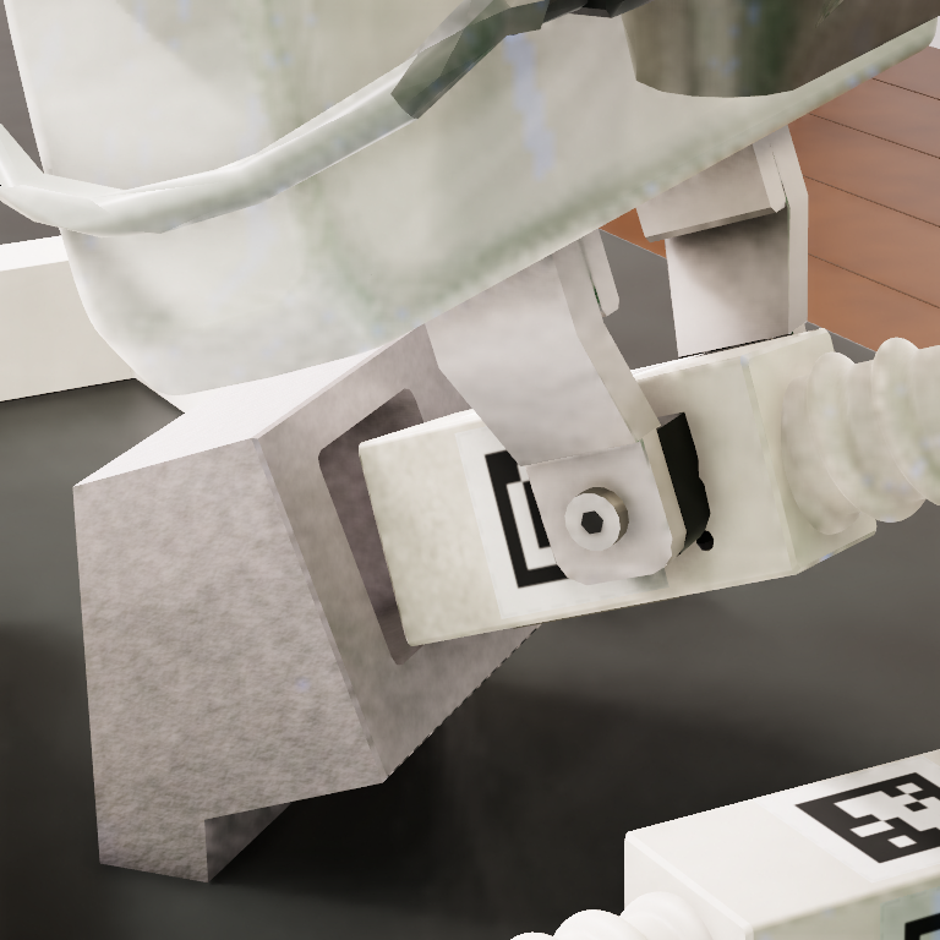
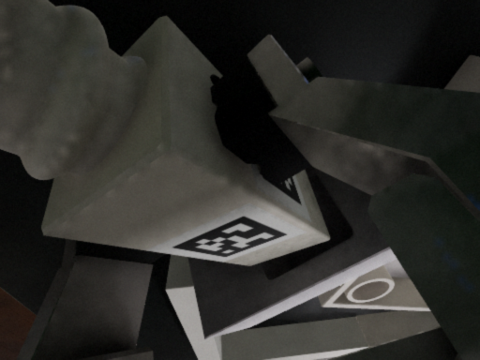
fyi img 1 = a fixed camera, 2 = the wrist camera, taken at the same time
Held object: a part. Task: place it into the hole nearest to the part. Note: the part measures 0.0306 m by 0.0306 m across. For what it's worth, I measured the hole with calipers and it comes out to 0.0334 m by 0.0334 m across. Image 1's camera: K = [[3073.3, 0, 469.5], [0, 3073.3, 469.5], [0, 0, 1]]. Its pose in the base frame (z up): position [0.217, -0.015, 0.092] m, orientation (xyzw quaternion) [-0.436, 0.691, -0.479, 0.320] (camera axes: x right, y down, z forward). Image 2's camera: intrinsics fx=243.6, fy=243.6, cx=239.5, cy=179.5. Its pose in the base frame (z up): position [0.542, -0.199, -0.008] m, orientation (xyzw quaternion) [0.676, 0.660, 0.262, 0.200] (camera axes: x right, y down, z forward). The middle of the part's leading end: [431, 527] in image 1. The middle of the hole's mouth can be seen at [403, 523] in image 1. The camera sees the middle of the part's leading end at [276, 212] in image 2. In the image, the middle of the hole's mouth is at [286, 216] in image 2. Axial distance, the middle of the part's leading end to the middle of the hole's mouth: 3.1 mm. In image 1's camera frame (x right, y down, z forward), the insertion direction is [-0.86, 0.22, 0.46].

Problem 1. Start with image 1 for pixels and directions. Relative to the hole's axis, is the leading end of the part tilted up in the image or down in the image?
Up
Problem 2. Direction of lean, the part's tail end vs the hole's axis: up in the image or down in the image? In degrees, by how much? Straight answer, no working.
2° down
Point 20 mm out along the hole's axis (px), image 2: [255, 203]
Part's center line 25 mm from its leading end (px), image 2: [235, 190]
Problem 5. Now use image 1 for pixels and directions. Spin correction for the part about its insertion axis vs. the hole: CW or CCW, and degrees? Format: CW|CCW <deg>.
CCW 10
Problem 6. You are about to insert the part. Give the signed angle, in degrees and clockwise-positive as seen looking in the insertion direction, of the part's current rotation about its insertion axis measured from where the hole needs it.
+10°
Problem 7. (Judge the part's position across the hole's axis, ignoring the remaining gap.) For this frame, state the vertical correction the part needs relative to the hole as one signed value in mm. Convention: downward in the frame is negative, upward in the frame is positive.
+1.5 mm
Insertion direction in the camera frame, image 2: [0.60, 0.30, 0.74]
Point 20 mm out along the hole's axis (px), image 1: [521, 493]
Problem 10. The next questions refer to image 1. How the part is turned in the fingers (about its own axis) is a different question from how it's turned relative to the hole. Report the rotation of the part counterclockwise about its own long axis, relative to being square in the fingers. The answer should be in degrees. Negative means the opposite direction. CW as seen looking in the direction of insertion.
-8
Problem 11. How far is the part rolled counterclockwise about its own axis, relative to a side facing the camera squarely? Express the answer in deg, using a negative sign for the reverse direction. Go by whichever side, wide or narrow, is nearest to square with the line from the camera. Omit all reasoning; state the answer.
5
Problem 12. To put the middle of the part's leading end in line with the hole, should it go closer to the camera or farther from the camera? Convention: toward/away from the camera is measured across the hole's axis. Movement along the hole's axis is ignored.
Closer
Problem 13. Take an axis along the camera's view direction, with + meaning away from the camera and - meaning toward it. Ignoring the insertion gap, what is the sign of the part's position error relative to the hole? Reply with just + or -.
+
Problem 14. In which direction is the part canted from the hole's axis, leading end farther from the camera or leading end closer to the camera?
Farther
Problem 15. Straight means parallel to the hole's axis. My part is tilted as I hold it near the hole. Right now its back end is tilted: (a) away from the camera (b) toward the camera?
b
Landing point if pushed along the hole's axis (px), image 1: [413, 531]
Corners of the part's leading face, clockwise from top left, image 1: [353, 444], [455, 412], [504, 605], [405, 648]
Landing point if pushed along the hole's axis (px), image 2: [280, 214]
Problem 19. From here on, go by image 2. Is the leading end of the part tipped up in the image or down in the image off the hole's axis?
Down
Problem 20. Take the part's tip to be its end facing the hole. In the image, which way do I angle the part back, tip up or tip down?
Tip up
